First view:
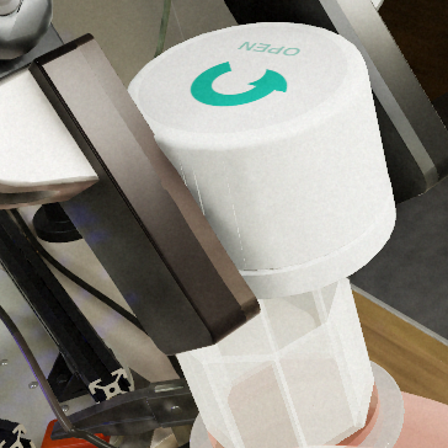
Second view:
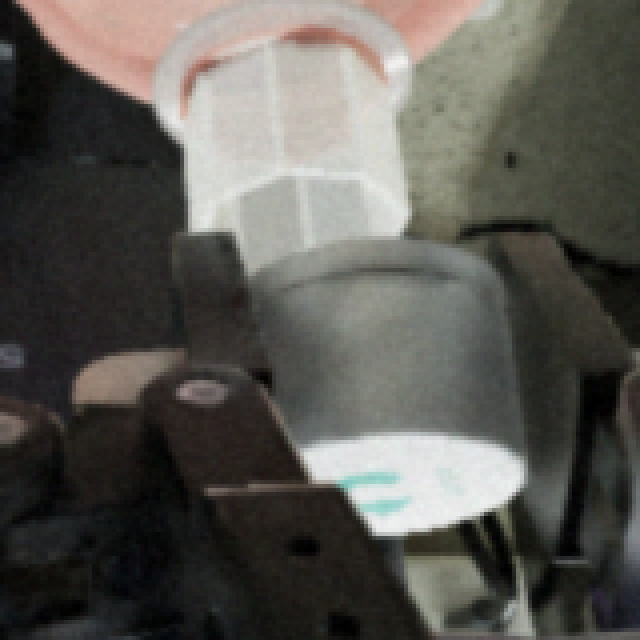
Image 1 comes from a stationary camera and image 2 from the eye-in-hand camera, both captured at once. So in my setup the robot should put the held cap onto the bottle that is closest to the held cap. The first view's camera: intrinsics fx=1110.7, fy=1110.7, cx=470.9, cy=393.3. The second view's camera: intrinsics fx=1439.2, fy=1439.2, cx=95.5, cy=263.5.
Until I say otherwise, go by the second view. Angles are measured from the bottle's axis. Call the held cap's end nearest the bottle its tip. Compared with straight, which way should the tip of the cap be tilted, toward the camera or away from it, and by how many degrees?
Away from the camera, 4°
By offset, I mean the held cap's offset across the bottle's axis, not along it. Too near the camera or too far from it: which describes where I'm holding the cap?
Too far from it.
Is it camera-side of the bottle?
No.
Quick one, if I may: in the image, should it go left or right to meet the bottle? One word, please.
left
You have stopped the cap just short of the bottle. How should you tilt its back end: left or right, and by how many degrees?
Right, 2°
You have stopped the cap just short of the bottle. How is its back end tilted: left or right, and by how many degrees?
Left, 2°
